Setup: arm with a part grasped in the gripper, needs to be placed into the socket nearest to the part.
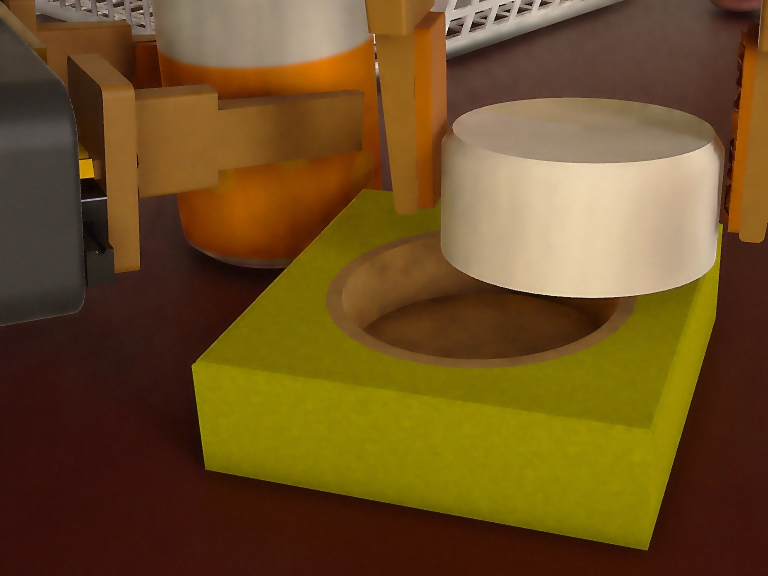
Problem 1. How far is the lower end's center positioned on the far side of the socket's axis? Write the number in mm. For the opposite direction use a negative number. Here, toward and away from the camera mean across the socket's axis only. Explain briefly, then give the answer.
Lower end at [576, 247], socket at [480, 290]
Gap along the axis ≈ 7.0 mm
Pushed straight in, it lands at [575, 280]
Its miss has a component of 9.9 px away from the camera
Scale that way ≈ 2.34 px/mm
Offset = 9.9 / 2.34 = 4.2 mm
Answer: 4.2
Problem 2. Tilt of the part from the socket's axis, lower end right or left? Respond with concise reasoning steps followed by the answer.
Lower end at [576, 247]
20 mm back along its center line: [581, 144]
If it were straight, that would be at [578, 148]
The difference has a component of 3.2 px right
At about 5.52 px/mm, that's 3.2 / 5.52 = 0.6 mm
Its rear end leans asin(0.6 / 20) = 2° that way, so its lower end points left
Answer: Left
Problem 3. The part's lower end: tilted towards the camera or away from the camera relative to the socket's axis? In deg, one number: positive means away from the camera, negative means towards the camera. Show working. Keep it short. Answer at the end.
If it were straight, the part would be seen about 65° from end-on
It's seen about 71° from end-on
Its rear end leans 71 - 65 = 6° away from the camera, so its lower end points towards the camera
Answer: -6
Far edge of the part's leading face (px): [571, 206]
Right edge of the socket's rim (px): [620, 290]
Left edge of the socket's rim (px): [342, 289]
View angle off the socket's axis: 63 degrees
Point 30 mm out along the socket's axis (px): [477, 141]
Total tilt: 6 degrees
